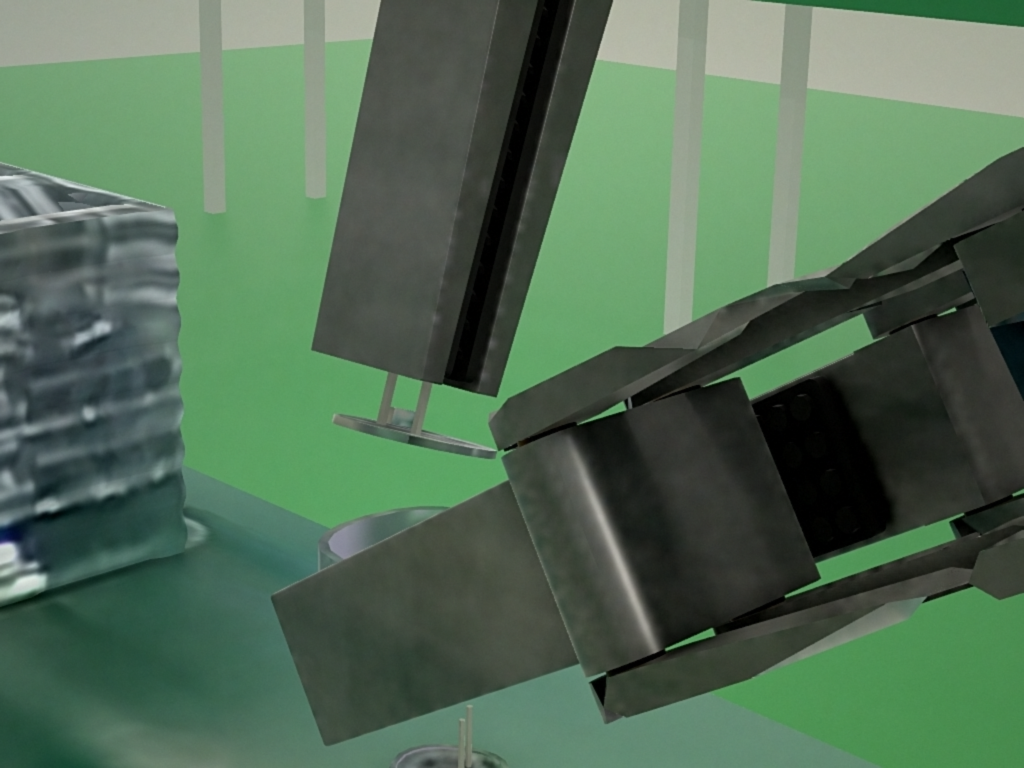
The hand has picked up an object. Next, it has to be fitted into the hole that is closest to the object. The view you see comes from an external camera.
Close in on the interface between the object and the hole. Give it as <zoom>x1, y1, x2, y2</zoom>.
<zoom>200, 350, 520, 670</zoom>
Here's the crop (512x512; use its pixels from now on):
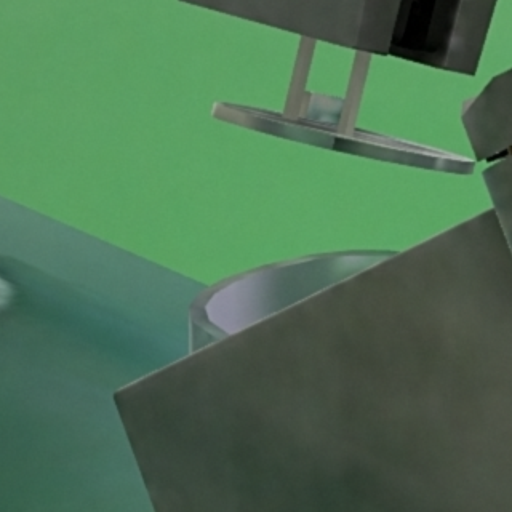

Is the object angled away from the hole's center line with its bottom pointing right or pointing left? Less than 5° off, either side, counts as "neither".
Left

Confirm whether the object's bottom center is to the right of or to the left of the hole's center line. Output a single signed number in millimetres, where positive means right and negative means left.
-0.1

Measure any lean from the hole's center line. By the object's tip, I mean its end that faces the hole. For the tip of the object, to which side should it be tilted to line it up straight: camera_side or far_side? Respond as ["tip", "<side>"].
["tip", "far_side"]

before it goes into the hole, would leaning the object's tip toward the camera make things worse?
yes

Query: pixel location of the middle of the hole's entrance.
(342, 303)

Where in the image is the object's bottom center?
(342, 145)

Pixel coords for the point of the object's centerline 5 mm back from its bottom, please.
(356, 88)

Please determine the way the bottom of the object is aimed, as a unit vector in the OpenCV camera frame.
[-0.23, 0.97, 0.01]

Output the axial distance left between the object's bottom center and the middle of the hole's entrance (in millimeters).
14.6 mm

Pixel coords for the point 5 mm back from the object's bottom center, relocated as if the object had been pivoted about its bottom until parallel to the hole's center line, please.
(343, 89)

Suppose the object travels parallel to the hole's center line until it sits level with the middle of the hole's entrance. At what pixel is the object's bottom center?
(341, 302)
